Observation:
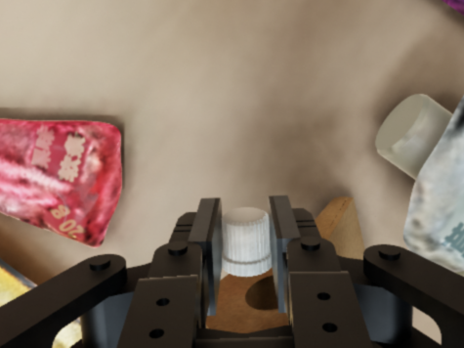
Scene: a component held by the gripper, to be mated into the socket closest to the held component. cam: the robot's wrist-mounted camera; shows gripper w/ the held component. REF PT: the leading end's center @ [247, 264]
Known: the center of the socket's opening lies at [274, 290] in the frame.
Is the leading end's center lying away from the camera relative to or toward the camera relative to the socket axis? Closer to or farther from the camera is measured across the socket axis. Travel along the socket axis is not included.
toward

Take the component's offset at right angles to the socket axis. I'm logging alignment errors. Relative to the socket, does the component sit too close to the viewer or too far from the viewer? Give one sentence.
It sits too close to the viewer.

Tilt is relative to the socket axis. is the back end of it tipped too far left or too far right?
right

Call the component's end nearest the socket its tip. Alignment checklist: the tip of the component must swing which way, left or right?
right

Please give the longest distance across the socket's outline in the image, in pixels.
61

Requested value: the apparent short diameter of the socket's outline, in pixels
34

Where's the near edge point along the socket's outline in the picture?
[280, 308]

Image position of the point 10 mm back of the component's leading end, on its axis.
[246, 236]

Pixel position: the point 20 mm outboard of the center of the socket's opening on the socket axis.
[261, 239]

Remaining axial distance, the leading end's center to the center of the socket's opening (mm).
14.6 mm

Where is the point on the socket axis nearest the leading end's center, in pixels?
[265, 253]

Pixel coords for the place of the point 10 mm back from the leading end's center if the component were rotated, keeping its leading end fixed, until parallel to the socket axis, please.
[240, 237]

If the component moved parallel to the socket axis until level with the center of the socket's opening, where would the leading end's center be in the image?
[257, 302]
